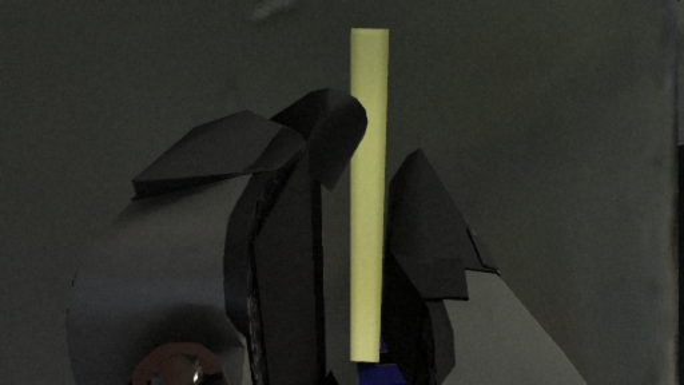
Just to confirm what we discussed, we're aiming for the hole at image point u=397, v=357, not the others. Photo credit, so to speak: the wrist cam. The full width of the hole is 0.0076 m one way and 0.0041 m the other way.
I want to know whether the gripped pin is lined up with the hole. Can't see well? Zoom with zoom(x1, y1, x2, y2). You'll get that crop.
zoom(260, 185, 460, 385)
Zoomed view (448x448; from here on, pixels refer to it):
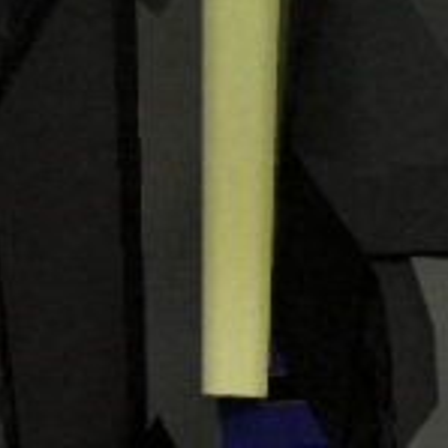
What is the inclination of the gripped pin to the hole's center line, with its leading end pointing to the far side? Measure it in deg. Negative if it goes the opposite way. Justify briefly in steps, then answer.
If it were straight, the gripped pin would be seen about 56° from end-on
It's seen about 43° from end-on
Its rear end leans 56 - 43 = 13° to the near side, so its leading end points to the far side
Answer: 13
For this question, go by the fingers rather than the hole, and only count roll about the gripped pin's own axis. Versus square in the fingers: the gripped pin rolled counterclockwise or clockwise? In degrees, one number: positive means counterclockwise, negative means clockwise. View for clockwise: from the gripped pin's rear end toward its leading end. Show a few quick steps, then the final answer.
Across its leading end, its midline runs from [203, 385] to [267, 388]
Square in the fingers, that would run from [203, 386] to [267, 387]
So it's rolled about 2° clockwise
Answer: -2
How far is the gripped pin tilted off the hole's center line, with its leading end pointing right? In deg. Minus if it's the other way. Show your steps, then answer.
Leading end at [235, 387]
30 mm back along its center line: [239, 108]
If it were straight, that would be at [219, 64]
The difference has a component of 19.8 px right
At about 13.01 px/mm, that's 19.8 / 13.01 = 1.5 mm
Its rear end leans asin(1.5 / 30) = 3° that way, so its leading end points left
Answer: -3
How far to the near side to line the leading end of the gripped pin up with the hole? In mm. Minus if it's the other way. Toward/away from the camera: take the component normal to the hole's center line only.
-1.4
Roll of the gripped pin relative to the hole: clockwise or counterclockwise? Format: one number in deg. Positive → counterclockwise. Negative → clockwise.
-5
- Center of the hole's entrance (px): [308, 386]
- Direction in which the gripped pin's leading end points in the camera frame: [0.01, 0.82, 0.57]
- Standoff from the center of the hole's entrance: 1.1 mm
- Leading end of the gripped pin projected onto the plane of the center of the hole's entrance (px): [236, 398]
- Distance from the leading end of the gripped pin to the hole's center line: 6.4 mm
